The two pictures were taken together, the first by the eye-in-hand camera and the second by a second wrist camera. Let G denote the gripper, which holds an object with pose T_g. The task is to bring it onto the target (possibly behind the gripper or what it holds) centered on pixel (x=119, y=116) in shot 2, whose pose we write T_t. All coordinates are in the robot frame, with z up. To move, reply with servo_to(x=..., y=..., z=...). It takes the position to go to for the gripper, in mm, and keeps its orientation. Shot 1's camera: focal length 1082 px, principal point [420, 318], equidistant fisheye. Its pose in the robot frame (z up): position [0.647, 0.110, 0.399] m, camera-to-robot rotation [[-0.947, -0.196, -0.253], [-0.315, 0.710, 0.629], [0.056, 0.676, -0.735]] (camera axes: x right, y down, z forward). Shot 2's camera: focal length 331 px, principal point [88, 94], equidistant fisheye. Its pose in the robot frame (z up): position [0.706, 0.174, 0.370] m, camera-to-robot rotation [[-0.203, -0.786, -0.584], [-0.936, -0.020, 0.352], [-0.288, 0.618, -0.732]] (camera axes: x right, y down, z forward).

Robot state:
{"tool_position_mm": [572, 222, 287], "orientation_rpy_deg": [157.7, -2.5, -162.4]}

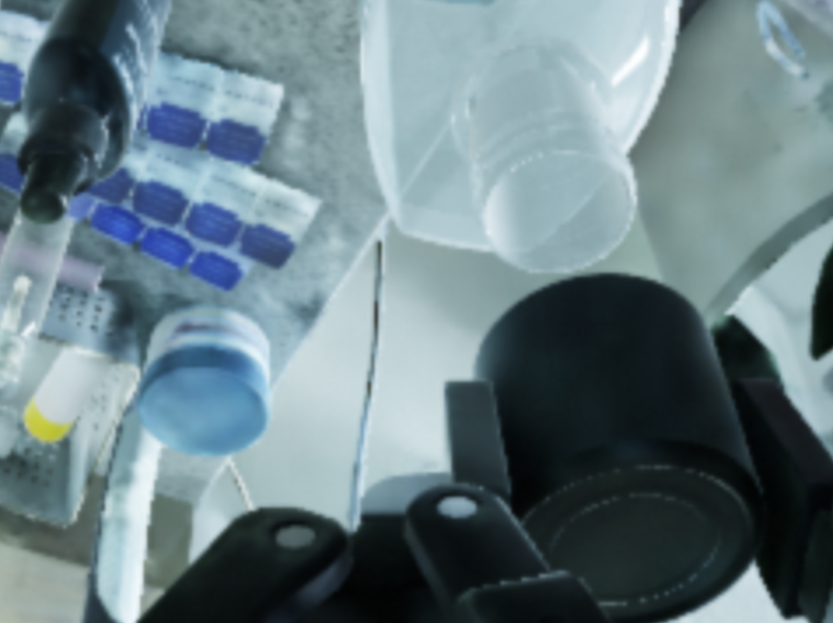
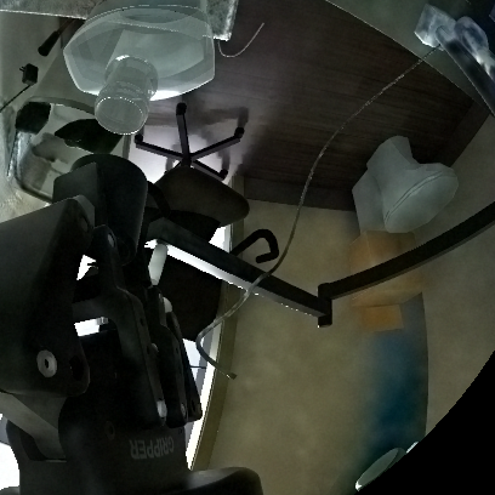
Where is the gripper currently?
[572, 222, 287]

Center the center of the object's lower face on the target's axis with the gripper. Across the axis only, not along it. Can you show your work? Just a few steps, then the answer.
Now at [572, 222, 287]
Move by [-7, 9, 0]
x: 572 - 7 = 565
y: 222 + 9 = 231
z: 287 + 0 = 287
Answer: servo_to(x=565, y=231, z=287)

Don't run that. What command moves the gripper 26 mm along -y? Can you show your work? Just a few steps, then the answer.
Now at [572, 222, 287]
Move by [0, -26, 0]
x: 572 + 0 = 572
y: 222 - 26 = 196
z: 287 + 0 = 287
Answer: servo_to(x=572, y=196, z=287)
